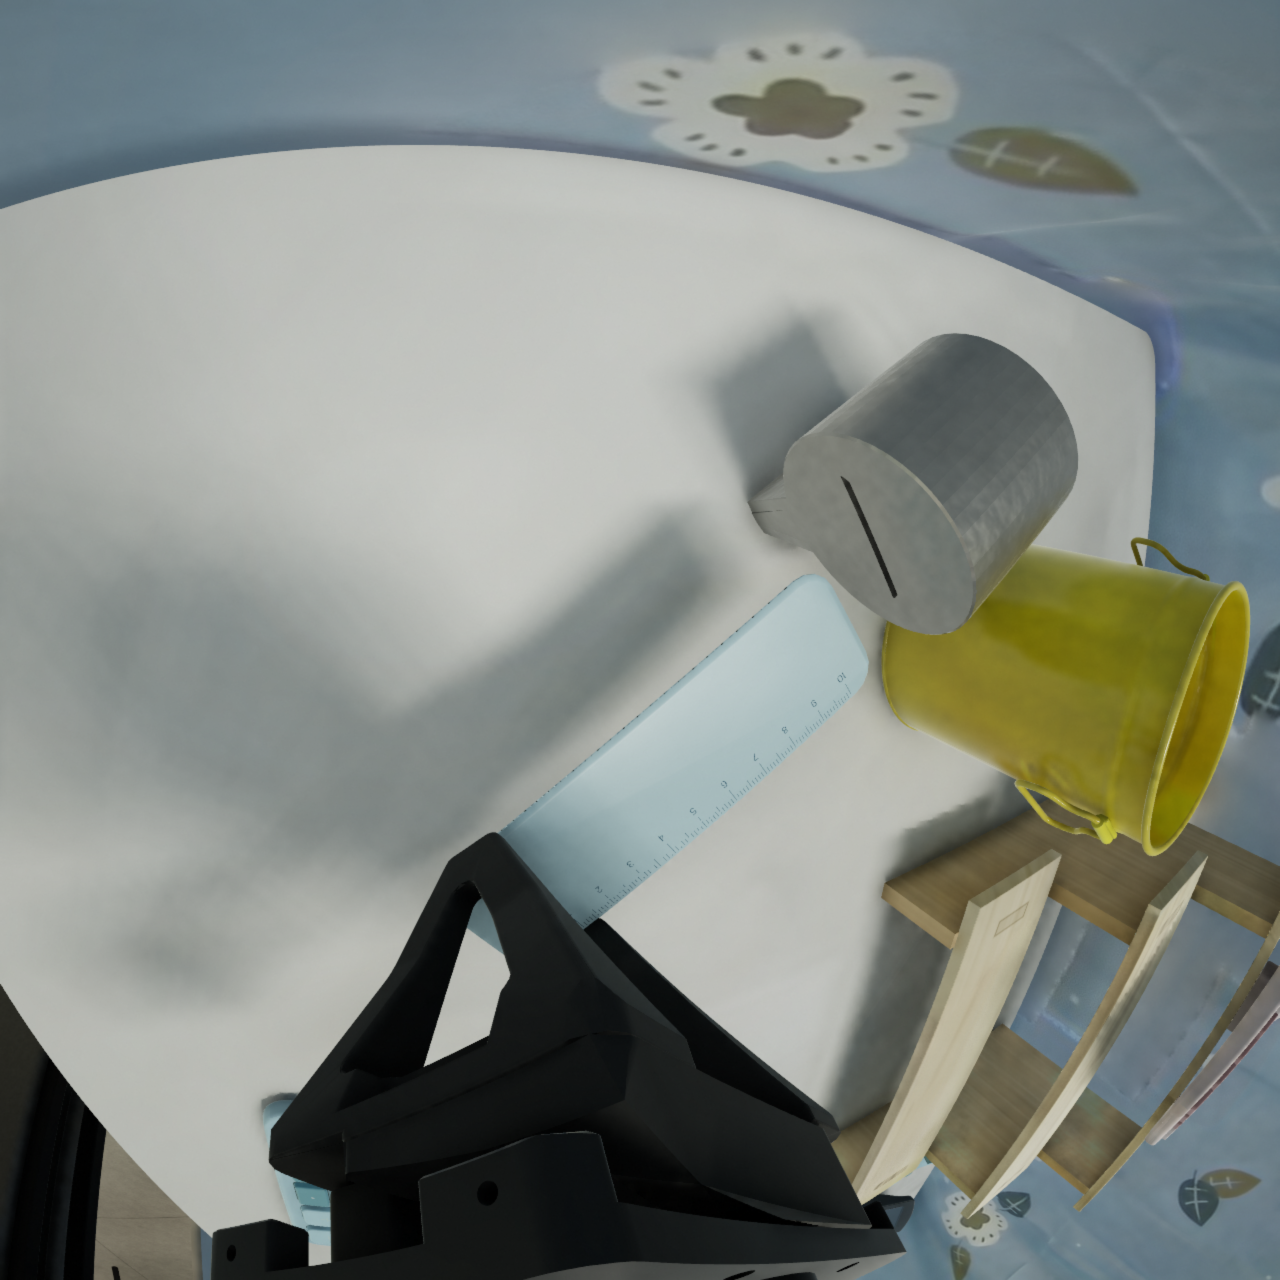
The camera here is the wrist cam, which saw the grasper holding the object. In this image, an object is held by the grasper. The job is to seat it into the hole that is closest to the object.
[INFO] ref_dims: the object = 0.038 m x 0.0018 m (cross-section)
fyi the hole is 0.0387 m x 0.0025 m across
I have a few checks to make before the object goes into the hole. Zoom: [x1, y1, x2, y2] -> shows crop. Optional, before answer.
[360, 320, 1110, 1070]
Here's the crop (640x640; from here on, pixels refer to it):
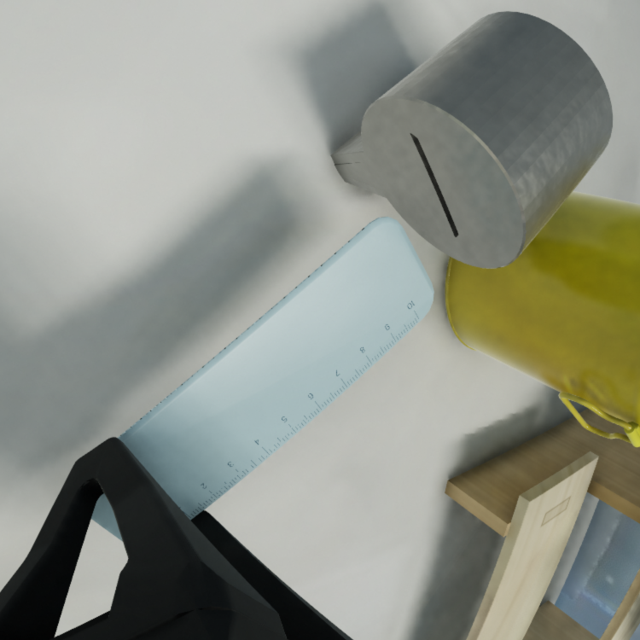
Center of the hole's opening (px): (437, 188)
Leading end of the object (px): (418, 256)
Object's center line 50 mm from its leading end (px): (290, 371)
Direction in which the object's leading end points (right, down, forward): [0.76, -0.64, 0.11]
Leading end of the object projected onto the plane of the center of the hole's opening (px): (455, 219)
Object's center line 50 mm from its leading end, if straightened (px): (294, 374)

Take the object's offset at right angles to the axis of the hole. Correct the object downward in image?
No

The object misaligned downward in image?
Yes

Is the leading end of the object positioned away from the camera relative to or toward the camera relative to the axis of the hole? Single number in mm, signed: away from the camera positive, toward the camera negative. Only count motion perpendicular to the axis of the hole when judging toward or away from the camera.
4.6

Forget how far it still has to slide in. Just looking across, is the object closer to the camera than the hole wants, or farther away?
farther away

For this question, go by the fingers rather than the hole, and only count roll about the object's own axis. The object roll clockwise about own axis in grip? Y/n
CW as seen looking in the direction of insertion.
No

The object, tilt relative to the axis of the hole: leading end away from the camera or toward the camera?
Toward

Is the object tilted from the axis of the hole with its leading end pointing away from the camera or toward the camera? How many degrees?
Toward, 4°
